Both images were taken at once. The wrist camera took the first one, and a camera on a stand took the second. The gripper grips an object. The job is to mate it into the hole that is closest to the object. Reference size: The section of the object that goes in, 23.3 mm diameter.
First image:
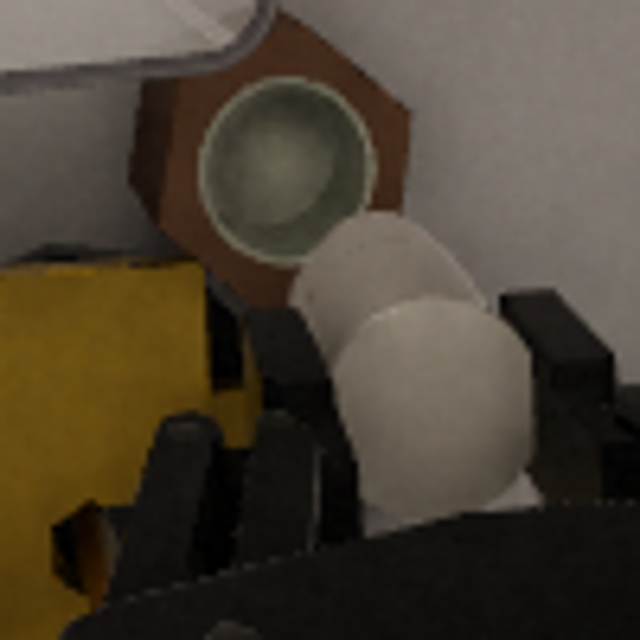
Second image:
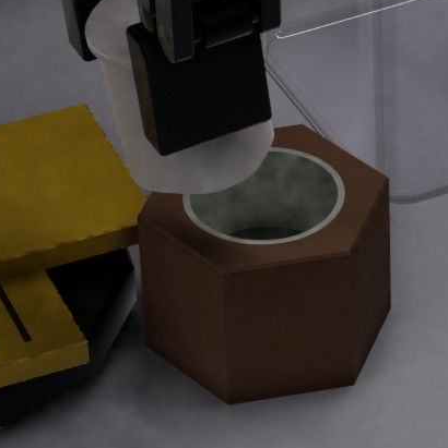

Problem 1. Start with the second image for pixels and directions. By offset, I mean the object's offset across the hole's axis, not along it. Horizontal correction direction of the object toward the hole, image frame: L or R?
R

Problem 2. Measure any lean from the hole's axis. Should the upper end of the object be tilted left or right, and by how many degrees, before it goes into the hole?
Right, 9 degrees

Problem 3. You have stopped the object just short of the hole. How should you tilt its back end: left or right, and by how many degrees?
Right, 9°

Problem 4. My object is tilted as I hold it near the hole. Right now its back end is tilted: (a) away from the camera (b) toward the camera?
a

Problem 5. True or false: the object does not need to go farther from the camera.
False

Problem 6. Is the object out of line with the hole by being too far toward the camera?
Yes
